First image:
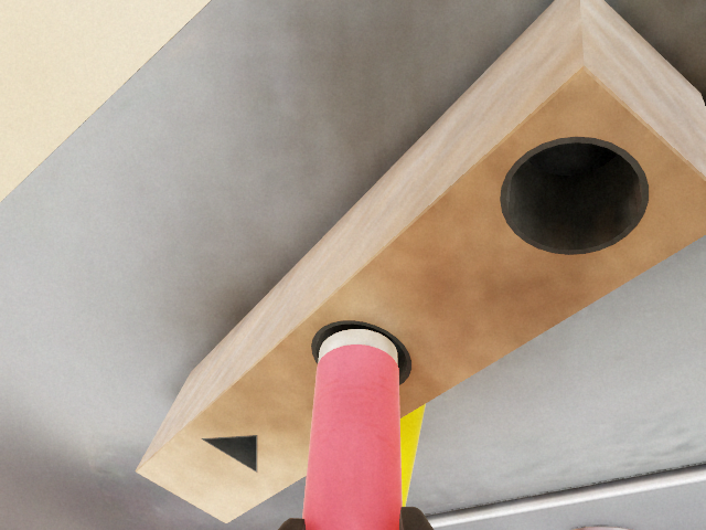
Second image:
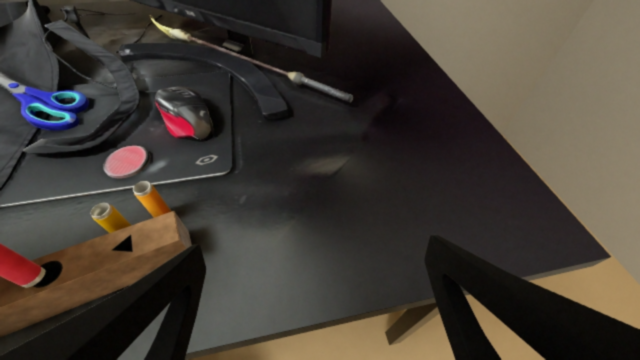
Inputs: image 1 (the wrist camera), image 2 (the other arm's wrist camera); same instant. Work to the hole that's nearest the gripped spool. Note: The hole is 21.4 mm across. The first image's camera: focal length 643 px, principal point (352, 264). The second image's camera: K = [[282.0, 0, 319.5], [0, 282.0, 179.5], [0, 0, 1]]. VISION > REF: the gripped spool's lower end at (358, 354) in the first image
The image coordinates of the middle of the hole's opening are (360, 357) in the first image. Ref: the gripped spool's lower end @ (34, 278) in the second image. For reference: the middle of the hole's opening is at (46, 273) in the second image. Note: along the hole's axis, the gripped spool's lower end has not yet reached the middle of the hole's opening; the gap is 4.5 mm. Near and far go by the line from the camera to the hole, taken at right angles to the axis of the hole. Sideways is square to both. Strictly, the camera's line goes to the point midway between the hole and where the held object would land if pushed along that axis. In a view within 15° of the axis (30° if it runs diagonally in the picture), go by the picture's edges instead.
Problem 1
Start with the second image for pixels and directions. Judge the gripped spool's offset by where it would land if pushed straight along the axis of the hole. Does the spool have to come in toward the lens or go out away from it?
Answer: in
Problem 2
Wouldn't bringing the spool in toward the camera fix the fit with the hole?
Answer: Yes
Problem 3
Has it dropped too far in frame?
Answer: Yes
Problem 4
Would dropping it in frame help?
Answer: No
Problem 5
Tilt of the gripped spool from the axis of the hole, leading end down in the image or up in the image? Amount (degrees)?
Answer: down, 2°
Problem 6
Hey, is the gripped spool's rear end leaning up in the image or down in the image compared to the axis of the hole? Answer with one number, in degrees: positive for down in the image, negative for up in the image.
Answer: -2
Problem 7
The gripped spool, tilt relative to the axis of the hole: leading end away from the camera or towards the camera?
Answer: towards
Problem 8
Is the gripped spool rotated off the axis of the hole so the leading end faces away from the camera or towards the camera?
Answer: towards
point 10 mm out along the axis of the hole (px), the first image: (350, 391)
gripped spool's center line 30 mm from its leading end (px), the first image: (354, 480)
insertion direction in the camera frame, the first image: [0.24, -0.63, 0.74]
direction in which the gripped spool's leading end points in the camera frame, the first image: [0.03, -0.66, 0.75]
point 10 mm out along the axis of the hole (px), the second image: (37, 269)
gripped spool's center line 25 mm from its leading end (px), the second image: (6, 263)
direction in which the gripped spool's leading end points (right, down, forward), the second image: [0.16, 0.70, 0.70]
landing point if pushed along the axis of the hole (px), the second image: (38, 280)
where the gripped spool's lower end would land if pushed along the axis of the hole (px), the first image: (363, 339)
